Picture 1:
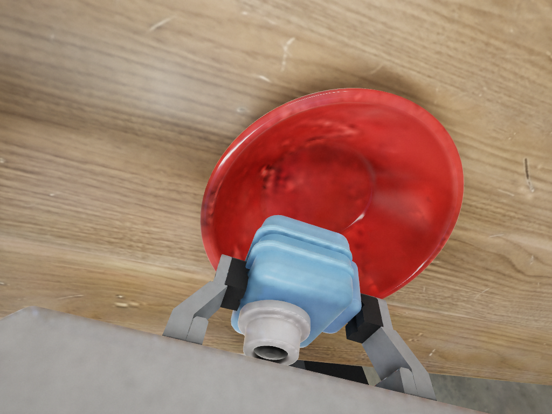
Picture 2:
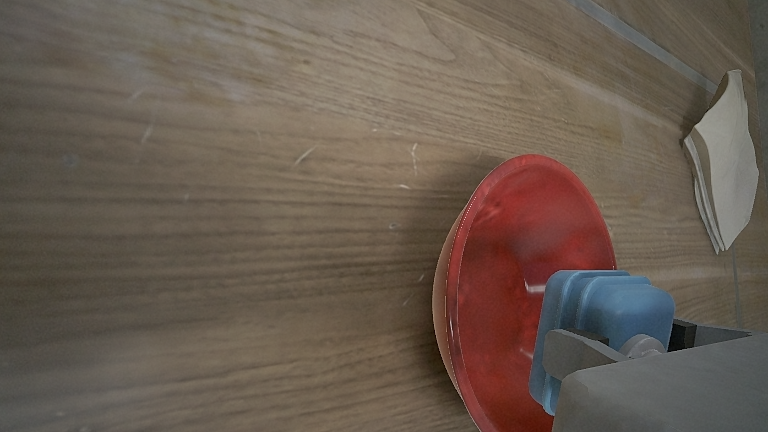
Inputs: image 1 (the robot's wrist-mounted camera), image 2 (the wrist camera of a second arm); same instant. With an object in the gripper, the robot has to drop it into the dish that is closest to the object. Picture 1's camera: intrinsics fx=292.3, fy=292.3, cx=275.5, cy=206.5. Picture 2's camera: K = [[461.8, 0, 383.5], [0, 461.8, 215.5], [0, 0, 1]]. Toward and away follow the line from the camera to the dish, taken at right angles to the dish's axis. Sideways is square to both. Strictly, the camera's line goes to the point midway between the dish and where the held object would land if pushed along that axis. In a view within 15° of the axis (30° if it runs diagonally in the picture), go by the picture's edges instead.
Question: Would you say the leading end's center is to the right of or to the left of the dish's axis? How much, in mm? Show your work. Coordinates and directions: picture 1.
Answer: Leading end at (291, 256), dish at (335, 228)
Gap along the axis ≈ 23.8 mm
Pushed straight in, it lands at (285, 231)
Its miss has a component of 48.3 px to the left
Scale that way ≈ 1.6 px/mm
Offset = 48.3 / 1.6 = 30.2 mm
So: left, 30.2 mm
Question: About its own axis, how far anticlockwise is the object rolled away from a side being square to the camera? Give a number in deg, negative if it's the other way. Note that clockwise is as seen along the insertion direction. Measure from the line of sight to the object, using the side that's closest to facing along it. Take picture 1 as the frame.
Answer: -17
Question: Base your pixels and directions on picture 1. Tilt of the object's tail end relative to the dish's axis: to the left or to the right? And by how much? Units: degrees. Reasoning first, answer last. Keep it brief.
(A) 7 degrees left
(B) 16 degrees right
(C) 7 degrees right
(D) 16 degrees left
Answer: Leading end at (291, 256)
50 mm back along its center line: (282, 349)
If it were straight, that would be at (310, 336)
The difference has a component of 32.8 px to the left
At about 2.39 px/mm, that's 32.8 / 2.39 = 13.7 mm
Its tail end leans asin(13.7 / 50) = 16° that way, so its leading end points to the right
So: D
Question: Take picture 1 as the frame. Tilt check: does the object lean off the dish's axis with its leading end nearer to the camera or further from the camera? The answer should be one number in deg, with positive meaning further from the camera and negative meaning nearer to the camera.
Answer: -7
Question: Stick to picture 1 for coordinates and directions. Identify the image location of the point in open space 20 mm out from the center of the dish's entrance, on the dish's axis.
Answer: (345, 248)
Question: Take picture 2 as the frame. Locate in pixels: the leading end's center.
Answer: (565, 330)
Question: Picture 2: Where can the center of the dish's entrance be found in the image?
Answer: (553, 301)
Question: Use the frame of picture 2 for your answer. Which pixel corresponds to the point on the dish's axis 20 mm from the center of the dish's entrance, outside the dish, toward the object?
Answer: (588, 304)
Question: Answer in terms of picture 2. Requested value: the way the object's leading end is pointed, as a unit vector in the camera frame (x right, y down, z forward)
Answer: [-0.50, -0.17, 0.85]
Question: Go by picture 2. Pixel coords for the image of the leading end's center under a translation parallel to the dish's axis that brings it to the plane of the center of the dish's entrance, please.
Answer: (521, 326)
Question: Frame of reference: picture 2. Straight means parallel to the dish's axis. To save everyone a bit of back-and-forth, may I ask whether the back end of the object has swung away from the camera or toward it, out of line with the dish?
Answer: Toward
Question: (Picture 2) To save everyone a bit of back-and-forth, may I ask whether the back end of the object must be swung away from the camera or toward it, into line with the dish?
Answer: Away
